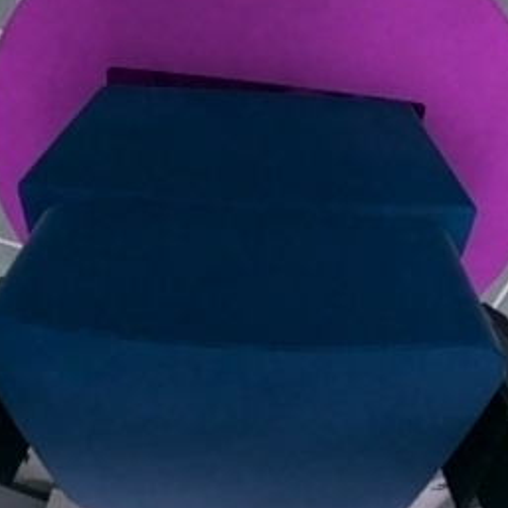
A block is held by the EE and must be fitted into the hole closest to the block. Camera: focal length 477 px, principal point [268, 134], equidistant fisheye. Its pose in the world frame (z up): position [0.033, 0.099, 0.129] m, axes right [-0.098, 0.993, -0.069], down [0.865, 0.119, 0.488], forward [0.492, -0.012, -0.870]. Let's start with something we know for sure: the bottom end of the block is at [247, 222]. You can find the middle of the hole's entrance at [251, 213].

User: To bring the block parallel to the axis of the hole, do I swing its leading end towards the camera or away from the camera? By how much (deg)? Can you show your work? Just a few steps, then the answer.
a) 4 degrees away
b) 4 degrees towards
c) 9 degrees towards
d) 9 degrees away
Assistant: If it were straight, the block would be seen about 40° from end-on
It's seen about 36° from end-on
Its rear end leans 40 - 36 = 4° towards the camera, so its leading end points away from the camera
So: b

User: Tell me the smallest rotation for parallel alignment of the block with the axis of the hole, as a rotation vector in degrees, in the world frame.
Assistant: [4, 4, 0]

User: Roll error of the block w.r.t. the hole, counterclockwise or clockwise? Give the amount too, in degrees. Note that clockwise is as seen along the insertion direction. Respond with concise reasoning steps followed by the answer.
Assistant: Across its leading end, its midline runs from [112, 213] to [384, 227]
Matched to the hole, that would run from [111, 208] to [383, 232]
So it's rolled about 2° counterclockwise
So: Counterclockwise, 2 degrees

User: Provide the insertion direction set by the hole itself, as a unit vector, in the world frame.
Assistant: [0.00, 0.00, -1.00]

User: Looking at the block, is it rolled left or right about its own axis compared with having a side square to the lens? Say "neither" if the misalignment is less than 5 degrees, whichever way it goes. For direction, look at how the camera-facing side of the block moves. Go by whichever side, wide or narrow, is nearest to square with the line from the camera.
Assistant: neither

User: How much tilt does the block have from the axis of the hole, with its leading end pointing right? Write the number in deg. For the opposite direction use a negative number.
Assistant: -3

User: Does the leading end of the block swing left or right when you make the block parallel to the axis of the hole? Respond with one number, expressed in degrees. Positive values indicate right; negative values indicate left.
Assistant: 3

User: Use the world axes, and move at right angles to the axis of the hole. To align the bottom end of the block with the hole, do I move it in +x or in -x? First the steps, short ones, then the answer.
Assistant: Move right ≈ 0.6 mm, along [0.05, 1.00, 0.00]
Move away from the camera ≈ 1.0 mm, along [1.00, -0.05, 0.00]
x: 0.6 × 0.05 + 1.0 × 1.0 = 1.0 mm
So: +x

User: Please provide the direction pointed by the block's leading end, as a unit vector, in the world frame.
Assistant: [0.07, -0.06, -1.00]

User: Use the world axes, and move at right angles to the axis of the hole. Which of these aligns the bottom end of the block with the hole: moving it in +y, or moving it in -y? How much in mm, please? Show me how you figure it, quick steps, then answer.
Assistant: Move right ≈ 0.6 mm, along [0.05, 1.00, 0.00]
Move away from the camera ≈ 1.0 mm, along [1.00, -0.05, 0.00]
y: 0.6 × 1.0 + 1.0 × -0.05 = 0.5 mm
So: +y, 0.5 mm
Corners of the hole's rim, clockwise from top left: [105, 65], [427, 103], [360, 316], [127, 286]
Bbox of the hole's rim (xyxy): [105, 65, 427, 316]
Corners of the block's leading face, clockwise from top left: [98, 84], [410, 101], [360, 319], [127, 307]
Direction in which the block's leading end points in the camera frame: [0.00, -0.43, 0.90]
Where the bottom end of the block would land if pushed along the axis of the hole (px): [249, 210]
